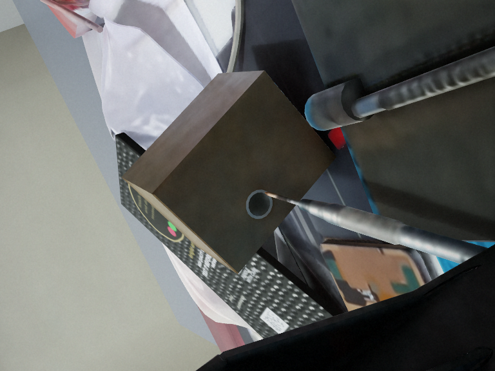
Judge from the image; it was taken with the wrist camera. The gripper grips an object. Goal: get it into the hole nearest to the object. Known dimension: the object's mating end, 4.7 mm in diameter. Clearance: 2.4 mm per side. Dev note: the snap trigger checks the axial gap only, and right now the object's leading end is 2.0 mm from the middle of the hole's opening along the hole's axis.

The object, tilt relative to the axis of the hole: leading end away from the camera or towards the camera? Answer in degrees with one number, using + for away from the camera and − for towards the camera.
-5
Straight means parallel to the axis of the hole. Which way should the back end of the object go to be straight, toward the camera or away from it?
Toward the camera, by 5°.
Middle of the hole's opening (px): [259, 204]
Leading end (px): [265, 192]
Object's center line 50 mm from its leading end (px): [350, 218]
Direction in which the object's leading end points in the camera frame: [-0.52, -0.15, 0.84]
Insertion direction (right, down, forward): [-0.44, -0.15, 0.89]
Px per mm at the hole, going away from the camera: 2.2
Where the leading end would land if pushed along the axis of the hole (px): [262, 191]
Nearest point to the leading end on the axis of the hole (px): [261, 205]
